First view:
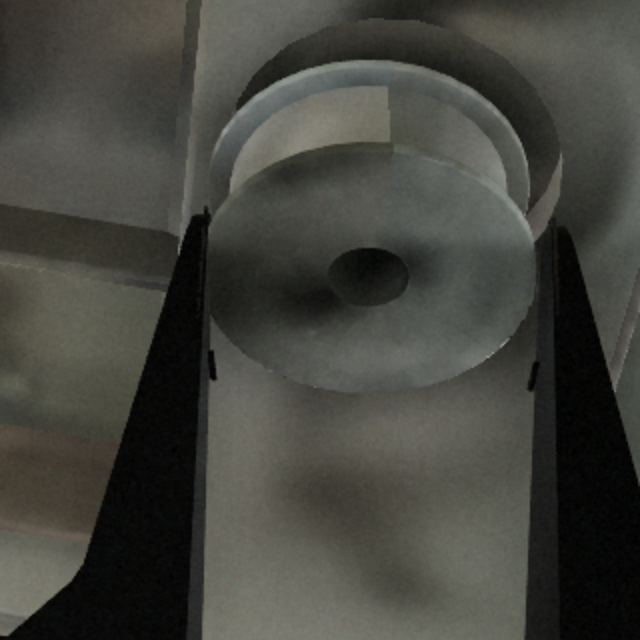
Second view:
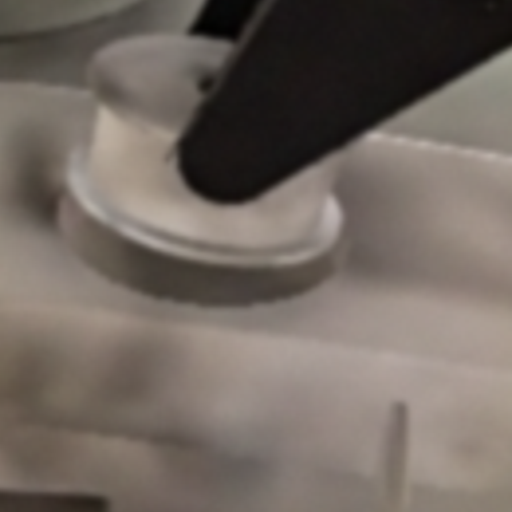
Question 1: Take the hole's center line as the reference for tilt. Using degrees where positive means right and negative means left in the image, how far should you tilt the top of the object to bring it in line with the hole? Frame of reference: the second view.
-6°
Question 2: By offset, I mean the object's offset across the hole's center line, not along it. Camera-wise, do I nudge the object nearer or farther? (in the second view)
farther
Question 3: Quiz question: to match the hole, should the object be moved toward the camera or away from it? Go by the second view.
Away from it
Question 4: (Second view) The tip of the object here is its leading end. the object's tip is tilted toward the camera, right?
yes
